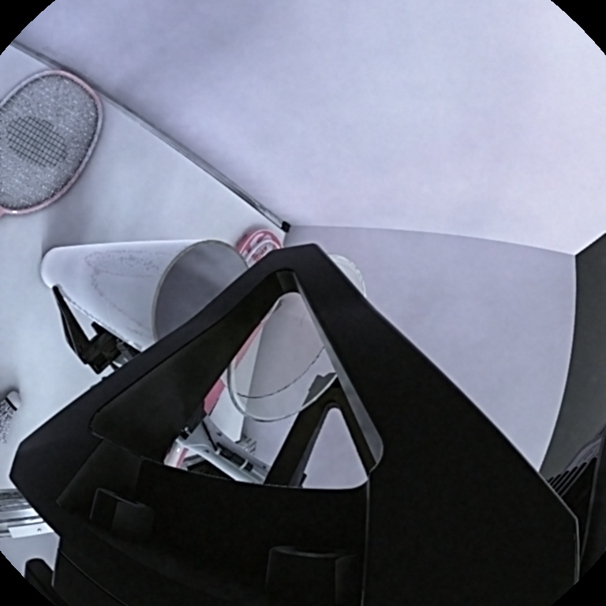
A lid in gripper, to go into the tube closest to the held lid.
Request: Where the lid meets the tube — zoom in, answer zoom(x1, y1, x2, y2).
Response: zoom(60, 160, 400, 500)
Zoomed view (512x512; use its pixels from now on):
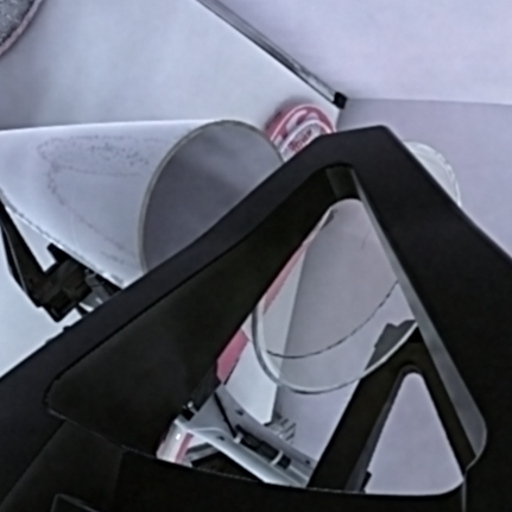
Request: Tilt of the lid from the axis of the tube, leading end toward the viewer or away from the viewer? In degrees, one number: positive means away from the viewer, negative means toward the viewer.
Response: 11
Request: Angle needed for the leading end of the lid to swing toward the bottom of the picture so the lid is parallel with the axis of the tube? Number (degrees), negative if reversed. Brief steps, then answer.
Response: Leading end at [340, 256]
10 mm back along its center line: [367, 274]
If it were straight, that would be at [375, 264]
The difference has a component of 11.2 px toward the bottom of the picture
At about 4.19 px/mm, that's 11.2 / 4.19 = 2.7 mm
Its rear end leans asin(2.7 / 10) = 16° that way, so its leading end points toward the top of the picture
Answer: 16
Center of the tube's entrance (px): [229, 227]
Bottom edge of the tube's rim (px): [208, 324]
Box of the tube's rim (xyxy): [144, 125, 291, 324]
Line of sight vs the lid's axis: 51°
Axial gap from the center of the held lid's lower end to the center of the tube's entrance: 40.3 mm
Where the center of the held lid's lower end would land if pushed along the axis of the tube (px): [229, 229]
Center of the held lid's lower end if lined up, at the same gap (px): [339, 253]
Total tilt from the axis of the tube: 19°
